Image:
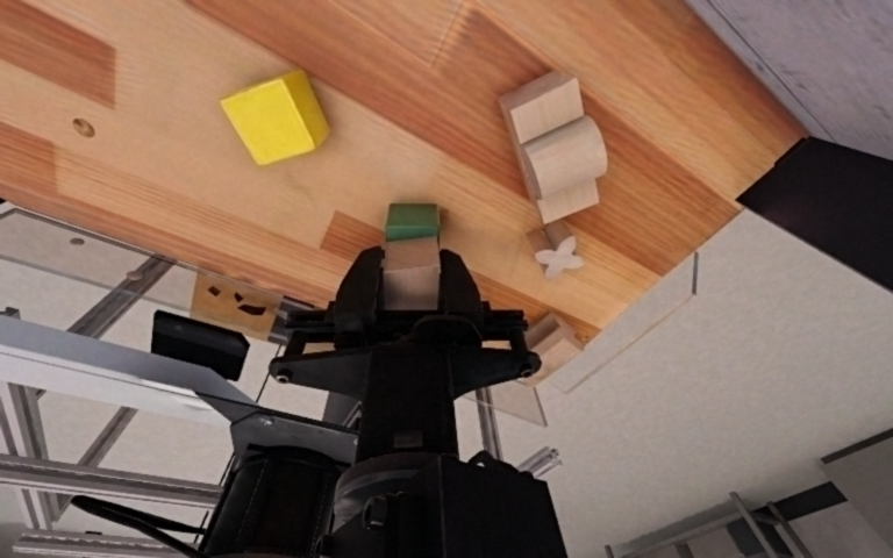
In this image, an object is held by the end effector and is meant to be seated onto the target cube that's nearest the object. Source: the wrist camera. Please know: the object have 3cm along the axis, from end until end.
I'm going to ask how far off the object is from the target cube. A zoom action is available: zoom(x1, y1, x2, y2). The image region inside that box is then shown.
zoom(330, 200, 460, 330)
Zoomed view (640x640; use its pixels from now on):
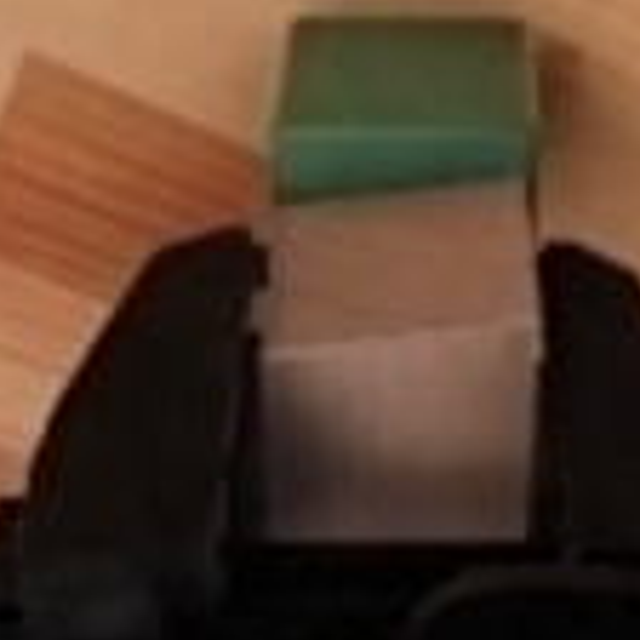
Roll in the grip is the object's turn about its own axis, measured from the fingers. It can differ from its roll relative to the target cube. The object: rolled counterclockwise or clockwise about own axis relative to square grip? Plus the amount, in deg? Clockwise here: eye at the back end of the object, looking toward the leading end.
counterclockwise, 9°
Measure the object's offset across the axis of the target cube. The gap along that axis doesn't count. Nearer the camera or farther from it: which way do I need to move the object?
Nearer the camera.
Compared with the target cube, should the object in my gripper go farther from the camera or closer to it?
It should go closer to the camera.
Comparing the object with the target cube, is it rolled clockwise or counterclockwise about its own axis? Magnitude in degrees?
counterclockwise, 7°
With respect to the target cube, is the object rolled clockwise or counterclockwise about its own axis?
counterclockwise
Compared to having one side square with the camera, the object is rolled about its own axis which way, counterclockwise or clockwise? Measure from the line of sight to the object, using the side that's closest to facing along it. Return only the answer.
counterclockwise
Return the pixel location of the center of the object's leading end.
(405, 304)
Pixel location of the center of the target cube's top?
(407, 244)
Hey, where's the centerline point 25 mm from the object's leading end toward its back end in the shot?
(404, 437)
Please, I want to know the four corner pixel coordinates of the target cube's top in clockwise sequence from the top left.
(266, 126), (539, 127), (533, 349), (285, 351)
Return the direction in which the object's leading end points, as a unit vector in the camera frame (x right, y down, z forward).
[-0.08, -0.57, 0.82]
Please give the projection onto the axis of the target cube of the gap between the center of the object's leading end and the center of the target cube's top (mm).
2.8 mm
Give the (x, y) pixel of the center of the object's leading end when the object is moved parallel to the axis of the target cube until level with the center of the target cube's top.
(406, 290)
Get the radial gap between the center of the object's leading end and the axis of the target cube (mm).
6.2 mm
